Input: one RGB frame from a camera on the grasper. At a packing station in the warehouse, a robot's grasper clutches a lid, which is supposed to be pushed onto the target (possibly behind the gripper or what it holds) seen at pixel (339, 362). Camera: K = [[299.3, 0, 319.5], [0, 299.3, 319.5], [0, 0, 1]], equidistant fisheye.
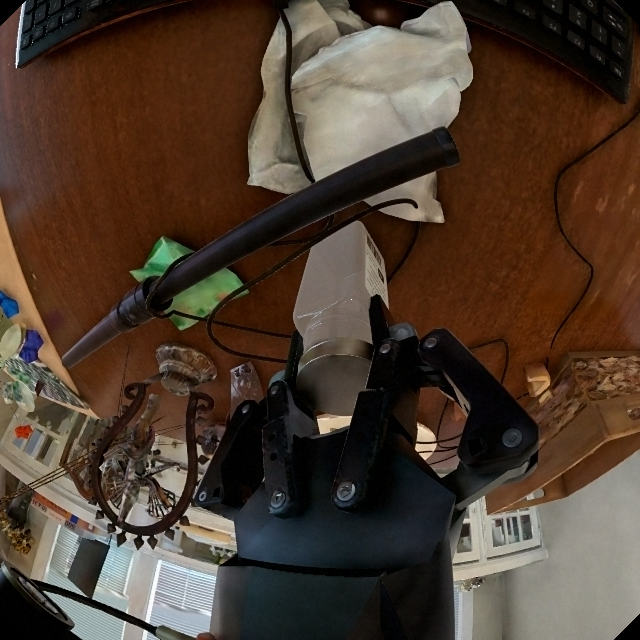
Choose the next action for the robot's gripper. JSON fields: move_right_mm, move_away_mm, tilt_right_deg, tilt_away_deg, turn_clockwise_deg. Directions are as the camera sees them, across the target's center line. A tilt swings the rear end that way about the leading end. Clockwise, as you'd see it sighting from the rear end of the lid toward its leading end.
{"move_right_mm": -2.6, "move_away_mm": -2.8, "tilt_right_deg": 1, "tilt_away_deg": 6, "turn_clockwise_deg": 0}
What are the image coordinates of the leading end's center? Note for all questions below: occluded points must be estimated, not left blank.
(344, 372)
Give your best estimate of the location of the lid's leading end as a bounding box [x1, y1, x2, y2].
[298, 336, 390, 401]
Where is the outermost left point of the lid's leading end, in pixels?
(298, 369)
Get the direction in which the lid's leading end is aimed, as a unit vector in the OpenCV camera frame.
[0.11, -0.59, 0.80]
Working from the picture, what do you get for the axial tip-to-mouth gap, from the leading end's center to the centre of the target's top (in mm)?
3.9 mm
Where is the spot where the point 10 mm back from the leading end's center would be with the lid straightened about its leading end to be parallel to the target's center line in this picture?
(343, 389)
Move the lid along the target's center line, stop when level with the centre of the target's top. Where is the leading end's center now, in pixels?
(344, 366)
